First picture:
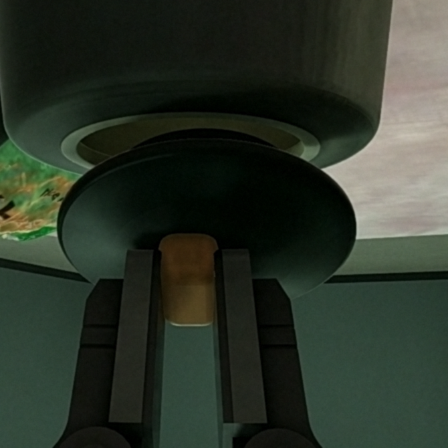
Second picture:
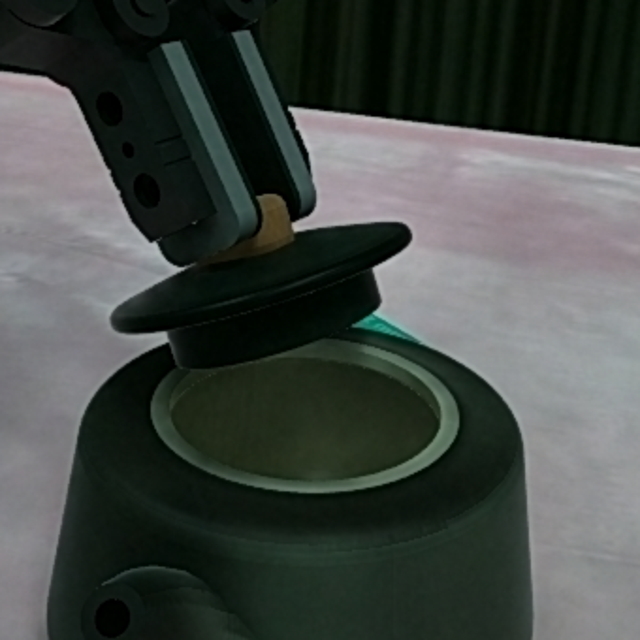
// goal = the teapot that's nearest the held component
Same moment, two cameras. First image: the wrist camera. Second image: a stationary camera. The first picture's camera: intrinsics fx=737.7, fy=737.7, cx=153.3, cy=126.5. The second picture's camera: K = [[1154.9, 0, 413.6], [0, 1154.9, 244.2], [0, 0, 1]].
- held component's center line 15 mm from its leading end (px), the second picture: [258, 259]
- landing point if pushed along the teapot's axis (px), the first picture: [203, 141]
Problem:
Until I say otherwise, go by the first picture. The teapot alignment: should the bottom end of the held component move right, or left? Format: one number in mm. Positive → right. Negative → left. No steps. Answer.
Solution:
-3.3
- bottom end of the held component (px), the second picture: [280, 331]
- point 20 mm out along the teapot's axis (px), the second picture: [312, 311]
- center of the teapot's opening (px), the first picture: [189, 153]
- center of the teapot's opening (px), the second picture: [307, 404]
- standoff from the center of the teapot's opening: 11.4 mm
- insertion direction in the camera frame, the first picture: [0.01, -0.95, 0.30]
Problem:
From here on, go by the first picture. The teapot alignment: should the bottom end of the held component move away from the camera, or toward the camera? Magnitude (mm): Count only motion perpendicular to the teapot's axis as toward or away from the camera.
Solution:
away, 9.9 mm
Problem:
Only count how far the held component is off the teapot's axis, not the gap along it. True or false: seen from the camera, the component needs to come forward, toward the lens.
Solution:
False
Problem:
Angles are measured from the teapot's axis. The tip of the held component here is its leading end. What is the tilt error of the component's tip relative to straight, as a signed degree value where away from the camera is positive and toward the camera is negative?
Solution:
+24°
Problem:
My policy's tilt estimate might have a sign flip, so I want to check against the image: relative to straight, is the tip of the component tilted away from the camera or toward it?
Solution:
The tip is tilted away from the camera.
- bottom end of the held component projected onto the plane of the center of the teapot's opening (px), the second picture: [277, 381]
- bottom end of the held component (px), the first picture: [204, 191]
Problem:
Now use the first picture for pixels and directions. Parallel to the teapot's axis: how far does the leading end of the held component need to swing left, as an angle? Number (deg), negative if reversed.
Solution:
0
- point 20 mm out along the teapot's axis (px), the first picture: [189, 239]
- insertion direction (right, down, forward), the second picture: [-0.09, 0.93, 0.37]
